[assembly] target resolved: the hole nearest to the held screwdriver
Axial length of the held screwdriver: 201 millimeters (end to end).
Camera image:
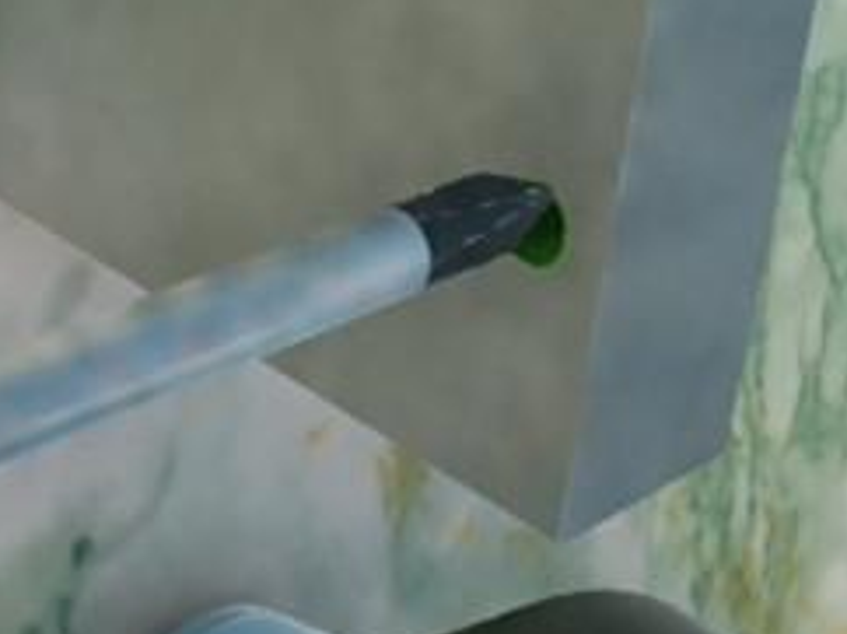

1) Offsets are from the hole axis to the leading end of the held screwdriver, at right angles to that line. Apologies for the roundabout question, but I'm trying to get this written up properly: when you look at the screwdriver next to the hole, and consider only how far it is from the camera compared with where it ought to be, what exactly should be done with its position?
Move it farther from the camera
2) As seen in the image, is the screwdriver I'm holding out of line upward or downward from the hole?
upward
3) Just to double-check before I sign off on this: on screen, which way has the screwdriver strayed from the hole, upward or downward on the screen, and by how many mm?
Upward, 1 mm
